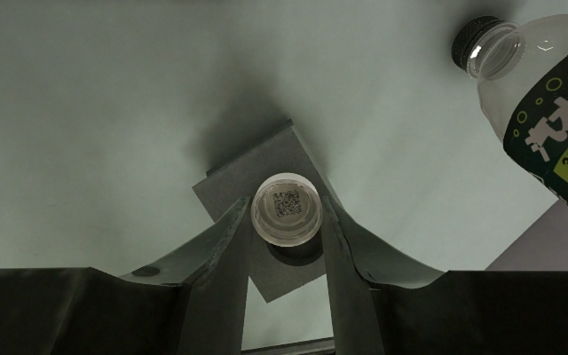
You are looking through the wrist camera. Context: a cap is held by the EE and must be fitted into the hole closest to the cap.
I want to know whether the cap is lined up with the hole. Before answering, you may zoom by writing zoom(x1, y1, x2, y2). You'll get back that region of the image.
zoom(150, 65, 440, 355)
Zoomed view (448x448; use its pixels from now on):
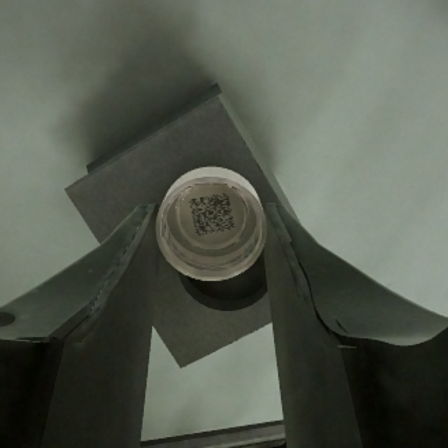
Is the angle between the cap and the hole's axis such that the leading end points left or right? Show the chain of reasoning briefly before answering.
Leading end at (212, 213)
10 mm back along its center line: (211, 225)
If it were straight, that would be at (209, 222)
The difference has a component of 2.4 px right
At about 3.6 px/mm, that's 2.4 / 3.6 = 0.7 mm
Its tail end leans asin(0.7 / 10) = 4° that way, so its leading end points left
Answer: left
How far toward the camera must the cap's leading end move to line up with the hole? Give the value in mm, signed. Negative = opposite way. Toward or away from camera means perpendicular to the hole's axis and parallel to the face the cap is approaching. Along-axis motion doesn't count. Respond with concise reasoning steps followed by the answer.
Leading end at (212, 213), hole at (226, 264)
Gap along the axis ≈ 18.9 mm
Pushed straight in, it lands at (216, 197)
Its miss has a component of 64.1 px toward the camera
Scale that way ≈ 2.85 px/mm
Offset = 64.1 / 2.85 = 22.5 mm
Answer: -22.5
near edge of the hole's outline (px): (235, 218)
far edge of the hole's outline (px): (217, 310)
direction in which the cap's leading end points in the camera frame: [0.03, -0.26, 0.96]
